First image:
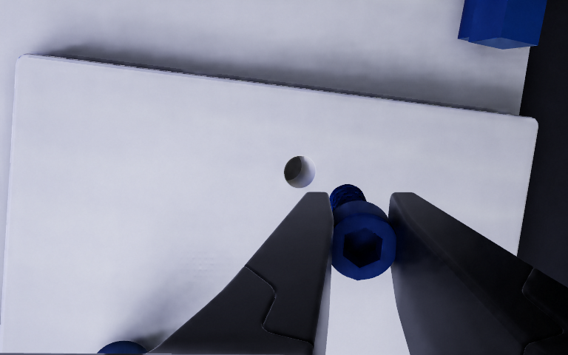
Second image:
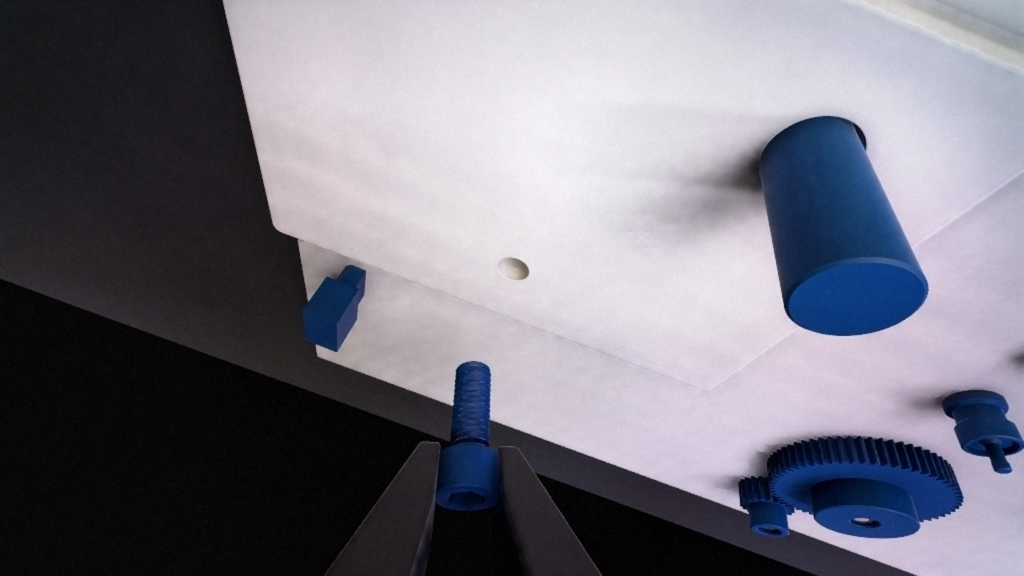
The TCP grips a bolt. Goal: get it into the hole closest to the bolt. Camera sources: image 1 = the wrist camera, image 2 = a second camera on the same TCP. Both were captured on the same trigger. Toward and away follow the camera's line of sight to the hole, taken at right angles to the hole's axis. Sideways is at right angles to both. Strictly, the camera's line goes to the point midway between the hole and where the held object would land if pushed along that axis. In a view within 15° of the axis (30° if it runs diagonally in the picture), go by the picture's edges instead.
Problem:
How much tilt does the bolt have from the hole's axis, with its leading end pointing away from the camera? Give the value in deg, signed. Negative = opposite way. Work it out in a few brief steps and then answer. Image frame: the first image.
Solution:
Leading end at (346, 200)
20 mm back along its center line: (356, 231)
If it were straight, that would be at (383, 220)
The difference has a component of 16.9 px toward the camera
At about 4.81 px/mm, that's 16.9 / 4.81 = 3.5 mm
Its rear end leans asin(3.5 / 20) = 10° that way, so its leading end points away from the camera
Answer: 10
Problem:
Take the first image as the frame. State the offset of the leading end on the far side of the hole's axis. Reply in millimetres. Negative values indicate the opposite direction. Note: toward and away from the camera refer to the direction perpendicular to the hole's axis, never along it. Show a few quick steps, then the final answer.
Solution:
The first image: leading end at (346, 200), hole at (300, 171)
The second image: leading end at (473, 371), hole at (513, 269)
Let g be the gap along the axis, d the offset away from the first image's camera, and s the offset downward in the first image
s ≈ 1.2 mm
In the first image it looks 12.1 mm out along the axis: 0.3 g + 0.95 d - 0.01 s = 12.1
In the second image it looks 25.2 mm out along the axis: 0.74 g - 0.26 d - 0.61 s = 25.2
Solving: g = 35.6 mm, d = 1.5 mm
Answer: 1.5
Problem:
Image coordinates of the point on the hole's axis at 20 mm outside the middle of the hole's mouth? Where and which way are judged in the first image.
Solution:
(322, 182)
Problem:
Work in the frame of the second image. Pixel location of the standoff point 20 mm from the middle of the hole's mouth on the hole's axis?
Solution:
(493, 324)
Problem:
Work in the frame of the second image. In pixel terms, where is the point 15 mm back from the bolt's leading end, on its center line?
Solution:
(470, 432)
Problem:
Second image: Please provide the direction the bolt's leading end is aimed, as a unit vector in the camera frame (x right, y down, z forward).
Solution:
[-0.02, -0.71, 0.70]
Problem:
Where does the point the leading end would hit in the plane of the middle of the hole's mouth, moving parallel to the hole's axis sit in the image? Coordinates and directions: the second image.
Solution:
(511, 264)
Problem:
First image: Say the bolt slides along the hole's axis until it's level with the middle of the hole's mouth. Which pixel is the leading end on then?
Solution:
(302, 178)
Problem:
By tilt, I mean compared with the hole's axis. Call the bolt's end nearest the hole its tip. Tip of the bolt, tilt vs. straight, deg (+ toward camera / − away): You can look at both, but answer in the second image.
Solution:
-7°
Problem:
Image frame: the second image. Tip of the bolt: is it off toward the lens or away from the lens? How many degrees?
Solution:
Away from the lens, 7°
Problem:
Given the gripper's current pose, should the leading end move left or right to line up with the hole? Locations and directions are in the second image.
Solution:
Right
